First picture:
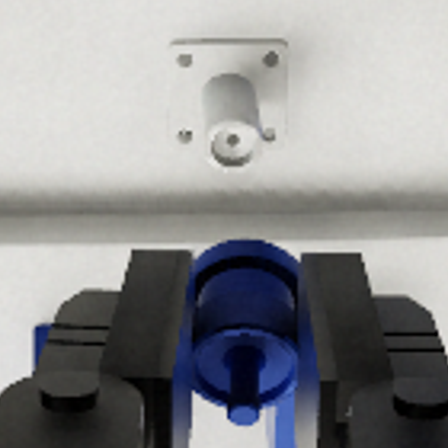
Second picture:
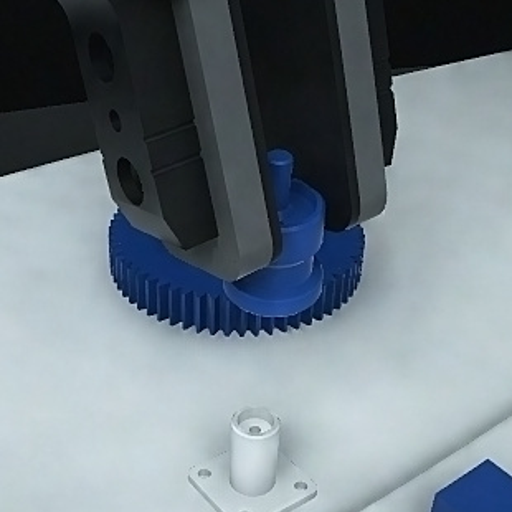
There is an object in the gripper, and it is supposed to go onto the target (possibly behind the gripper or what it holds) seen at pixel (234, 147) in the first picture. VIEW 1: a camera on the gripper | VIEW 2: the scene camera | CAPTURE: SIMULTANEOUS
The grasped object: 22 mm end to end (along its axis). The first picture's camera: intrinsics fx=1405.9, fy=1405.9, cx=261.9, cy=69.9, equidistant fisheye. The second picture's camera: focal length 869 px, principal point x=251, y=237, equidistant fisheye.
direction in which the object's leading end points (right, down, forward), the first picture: [0.00, -0.51, 0.86]
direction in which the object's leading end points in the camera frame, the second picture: [-0.03, 0.79, 0.61]
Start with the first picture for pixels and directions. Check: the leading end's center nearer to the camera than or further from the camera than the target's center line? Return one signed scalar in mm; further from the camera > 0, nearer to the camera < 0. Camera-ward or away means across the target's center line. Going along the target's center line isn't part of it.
2.5
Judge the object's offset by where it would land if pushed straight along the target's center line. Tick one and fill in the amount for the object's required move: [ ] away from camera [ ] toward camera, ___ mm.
Toward camera, 2.5 mm
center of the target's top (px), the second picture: x=255, y=420
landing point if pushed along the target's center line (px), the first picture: x=231, y=163
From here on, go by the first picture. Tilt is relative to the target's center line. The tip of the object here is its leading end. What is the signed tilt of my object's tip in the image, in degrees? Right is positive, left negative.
5°
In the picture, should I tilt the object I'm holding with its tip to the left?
Yes
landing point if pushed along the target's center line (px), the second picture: x=263, y=429
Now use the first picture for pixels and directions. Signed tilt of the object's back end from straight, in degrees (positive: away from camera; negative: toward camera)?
+4°
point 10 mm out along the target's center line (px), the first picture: x=238, y=184
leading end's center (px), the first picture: x=245, y=284
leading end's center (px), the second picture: x=272, y=285
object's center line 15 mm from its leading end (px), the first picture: x=244, y=369
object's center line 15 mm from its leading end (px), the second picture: x=276, y=202
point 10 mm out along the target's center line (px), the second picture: x=258, y=375
